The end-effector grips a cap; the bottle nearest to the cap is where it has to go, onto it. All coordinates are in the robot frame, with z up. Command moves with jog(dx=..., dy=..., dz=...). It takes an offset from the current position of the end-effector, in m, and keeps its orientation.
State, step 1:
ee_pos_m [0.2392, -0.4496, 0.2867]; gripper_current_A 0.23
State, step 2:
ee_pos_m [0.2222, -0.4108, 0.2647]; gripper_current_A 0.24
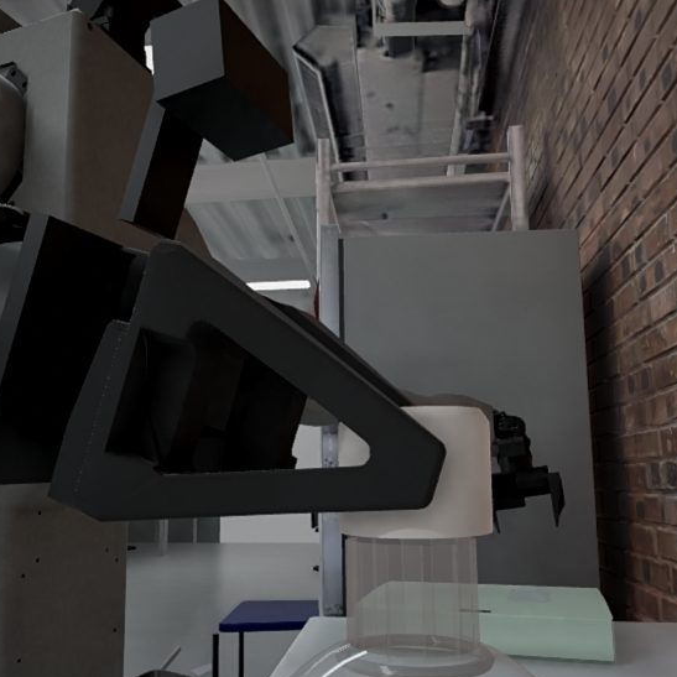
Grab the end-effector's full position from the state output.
[0.2222, -0.4108, 0.2647]
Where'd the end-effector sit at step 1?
[0.2392, -0.4496, 0.2867]
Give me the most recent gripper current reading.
0.24 A
